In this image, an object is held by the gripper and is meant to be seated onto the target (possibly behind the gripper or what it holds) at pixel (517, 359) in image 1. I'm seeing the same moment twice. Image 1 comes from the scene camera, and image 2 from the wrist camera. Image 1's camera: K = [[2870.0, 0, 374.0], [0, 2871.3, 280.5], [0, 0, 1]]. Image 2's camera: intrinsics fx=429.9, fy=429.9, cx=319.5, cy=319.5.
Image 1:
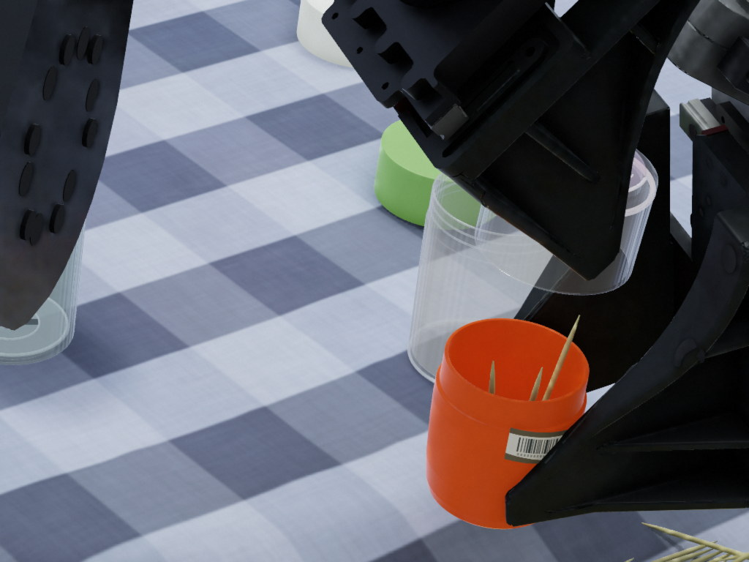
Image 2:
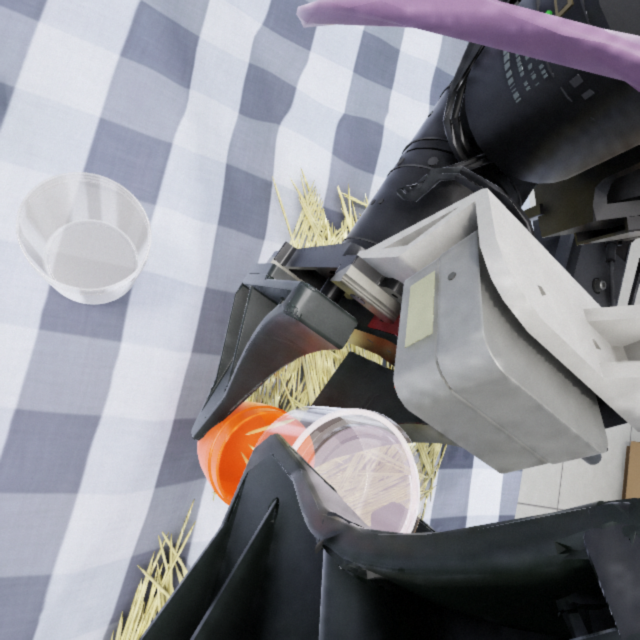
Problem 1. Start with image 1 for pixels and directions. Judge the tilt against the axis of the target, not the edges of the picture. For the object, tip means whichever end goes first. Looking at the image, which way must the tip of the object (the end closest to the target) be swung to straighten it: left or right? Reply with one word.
right
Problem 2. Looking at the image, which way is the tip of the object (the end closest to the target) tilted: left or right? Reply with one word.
left
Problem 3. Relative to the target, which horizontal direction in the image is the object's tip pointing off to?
Left
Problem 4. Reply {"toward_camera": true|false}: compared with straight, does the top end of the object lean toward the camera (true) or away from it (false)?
{"toward_camera": false}
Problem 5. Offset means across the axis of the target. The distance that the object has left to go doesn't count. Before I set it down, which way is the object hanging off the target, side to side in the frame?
Right
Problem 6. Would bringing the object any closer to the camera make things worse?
No
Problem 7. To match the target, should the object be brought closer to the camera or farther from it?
Closer
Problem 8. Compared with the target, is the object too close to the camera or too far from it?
Too far
